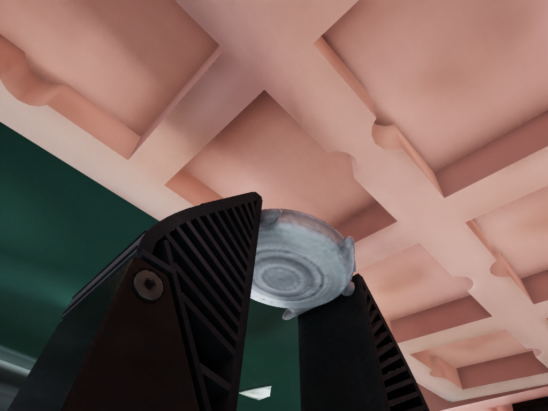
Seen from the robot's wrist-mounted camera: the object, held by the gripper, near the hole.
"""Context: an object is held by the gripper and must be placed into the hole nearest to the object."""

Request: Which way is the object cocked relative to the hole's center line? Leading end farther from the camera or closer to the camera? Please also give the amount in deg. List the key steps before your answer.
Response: If it were straight, the object would be seen about 51° from end-on
It's seen about 51° from end-on
Its tail end leans 51 - 51 = 0°
So: 0°
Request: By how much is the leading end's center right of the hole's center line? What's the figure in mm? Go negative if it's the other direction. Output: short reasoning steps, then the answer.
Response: Leading end at (285,252), hole at (282,201)
Gap along the axis ≈ 37.4 mm
Pushed straight in, it lands at (288,178)
Its miss has a component of 5.2 px right
Scale that way ≈ 2.45 px/mm
Offset = 5.2 / 2.45 = 2.1 mm
So: 2.1
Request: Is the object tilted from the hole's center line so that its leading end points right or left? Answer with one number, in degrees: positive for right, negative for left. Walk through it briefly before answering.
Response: Leading end at (285,252)
10 mm back along its center line: (281,277)
If it were straight, that would be at (284,278)
The difference has a component of 3.5 px left
At about 3.31 px/mm, that's 3.5 / 3.31 = 1.1 mm
Its tail end leans asin(1.1 / 10) = 6° that way, so its leading end points right
So: 6
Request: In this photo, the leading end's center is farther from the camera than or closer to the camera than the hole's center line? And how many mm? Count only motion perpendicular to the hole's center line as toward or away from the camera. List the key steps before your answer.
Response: Leading end at (285,252), hole at (282,201)
Gap along the axis ≈ 37.4 mm
Pushed straight in, it lands at (288,178)
Its miss has a component of 24.0 px closer to the camera
Scale that way ≈ 1.83 px/mm
Offset = 24.0 / 1.83 = 13.1 mm
So: Closer, 13.1 mm
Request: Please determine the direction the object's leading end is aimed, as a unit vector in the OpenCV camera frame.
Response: [0.16, -0.68, 0.72]
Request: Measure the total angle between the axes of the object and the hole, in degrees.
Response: 6°
